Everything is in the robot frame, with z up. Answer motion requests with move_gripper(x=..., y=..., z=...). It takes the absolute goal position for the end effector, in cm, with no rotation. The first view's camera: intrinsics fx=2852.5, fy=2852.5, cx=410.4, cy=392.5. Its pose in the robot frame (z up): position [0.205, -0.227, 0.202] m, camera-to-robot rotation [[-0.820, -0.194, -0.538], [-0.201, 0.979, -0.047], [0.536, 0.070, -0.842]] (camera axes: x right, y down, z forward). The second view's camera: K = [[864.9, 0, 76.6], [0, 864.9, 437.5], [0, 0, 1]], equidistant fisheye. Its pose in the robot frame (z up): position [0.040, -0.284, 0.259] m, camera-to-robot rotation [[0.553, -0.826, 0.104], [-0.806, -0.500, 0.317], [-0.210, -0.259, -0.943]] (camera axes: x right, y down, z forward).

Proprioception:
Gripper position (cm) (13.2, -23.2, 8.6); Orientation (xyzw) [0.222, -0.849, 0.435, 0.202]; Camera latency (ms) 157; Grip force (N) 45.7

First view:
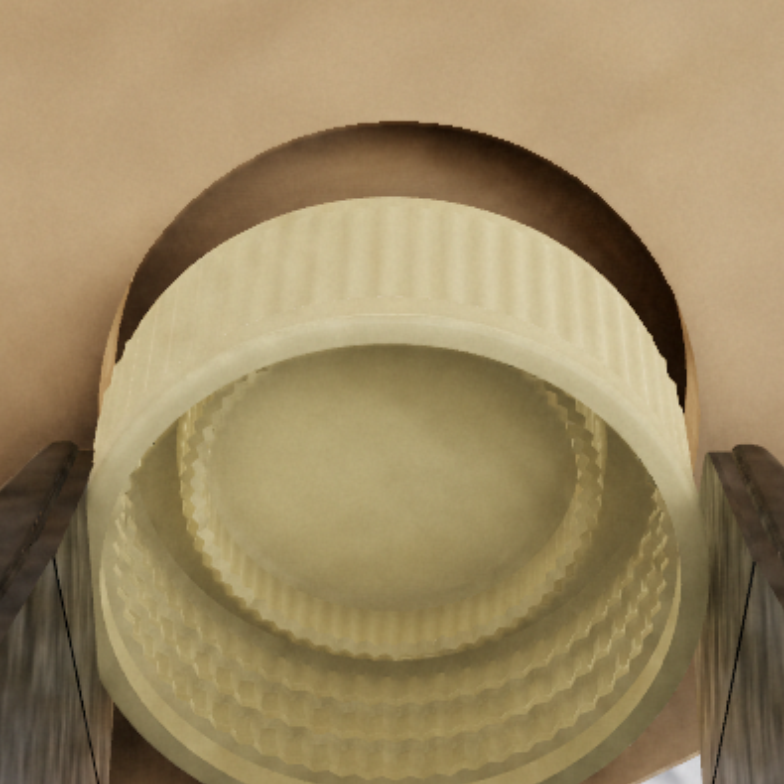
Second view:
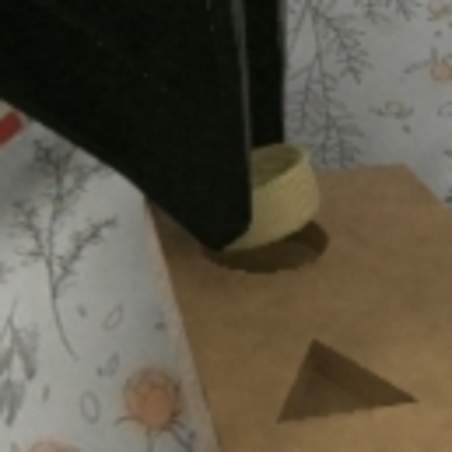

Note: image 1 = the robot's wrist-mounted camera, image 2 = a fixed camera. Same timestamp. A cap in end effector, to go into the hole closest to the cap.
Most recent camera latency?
157 ms
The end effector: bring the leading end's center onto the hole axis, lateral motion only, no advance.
move_gripper(x=13.2, y=-23.2, z=8.6)
